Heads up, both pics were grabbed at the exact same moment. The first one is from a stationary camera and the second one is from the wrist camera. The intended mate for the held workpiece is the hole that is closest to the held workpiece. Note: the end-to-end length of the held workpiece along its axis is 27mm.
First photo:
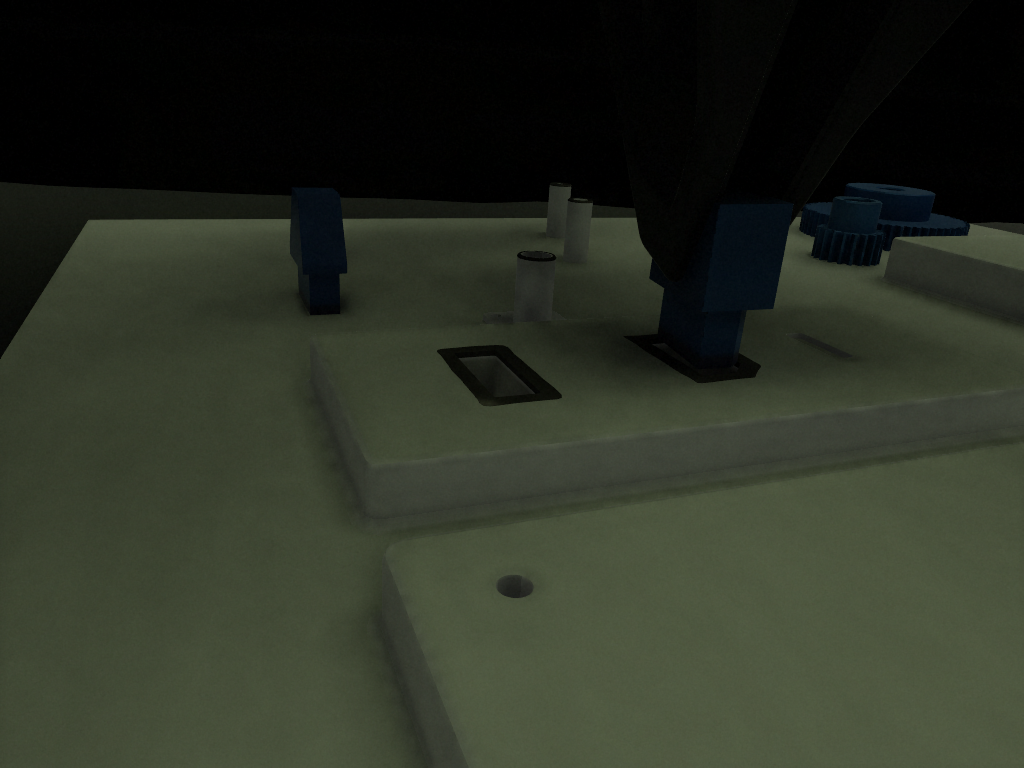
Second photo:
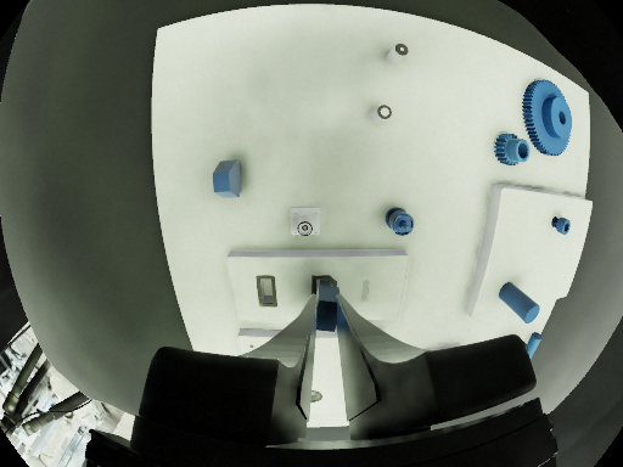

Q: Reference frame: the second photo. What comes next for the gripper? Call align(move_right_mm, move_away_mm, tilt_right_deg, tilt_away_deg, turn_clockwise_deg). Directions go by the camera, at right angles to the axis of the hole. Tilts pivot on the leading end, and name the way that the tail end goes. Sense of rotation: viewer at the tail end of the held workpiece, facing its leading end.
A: align(-0.3, 0.2, 1, 0, 0)
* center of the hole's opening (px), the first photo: (696, 354)
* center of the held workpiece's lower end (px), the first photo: (697, 351)
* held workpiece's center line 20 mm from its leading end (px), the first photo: (715, 235)
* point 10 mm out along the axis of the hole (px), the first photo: (705, 298)
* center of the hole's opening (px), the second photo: (324, 291)
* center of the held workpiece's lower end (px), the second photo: (324, 291)
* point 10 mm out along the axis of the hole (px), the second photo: (325, 300)
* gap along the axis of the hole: 0.0005 m
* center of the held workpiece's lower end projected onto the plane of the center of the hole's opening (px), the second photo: (324, 291)
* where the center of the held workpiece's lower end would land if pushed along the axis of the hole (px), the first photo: (697, 354)
